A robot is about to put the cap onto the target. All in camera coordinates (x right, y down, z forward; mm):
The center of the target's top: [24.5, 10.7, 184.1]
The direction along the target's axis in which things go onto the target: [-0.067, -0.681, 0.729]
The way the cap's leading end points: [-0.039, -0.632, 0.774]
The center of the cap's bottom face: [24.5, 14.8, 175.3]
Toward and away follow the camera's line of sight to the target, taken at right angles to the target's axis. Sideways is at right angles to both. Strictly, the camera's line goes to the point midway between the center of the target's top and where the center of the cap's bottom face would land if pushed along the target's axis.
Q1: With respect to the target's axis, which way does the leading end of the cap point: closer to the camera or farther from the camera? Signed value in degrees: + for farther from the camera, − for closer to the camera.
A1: 4

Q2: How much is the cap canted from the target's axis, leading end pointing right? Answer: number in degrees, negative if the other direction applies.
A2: 1

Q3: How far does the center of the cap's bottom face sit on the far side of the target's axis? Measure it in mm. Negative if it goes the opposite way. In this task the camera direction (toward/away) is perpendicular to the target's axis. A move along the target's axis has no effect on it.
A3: -3.0
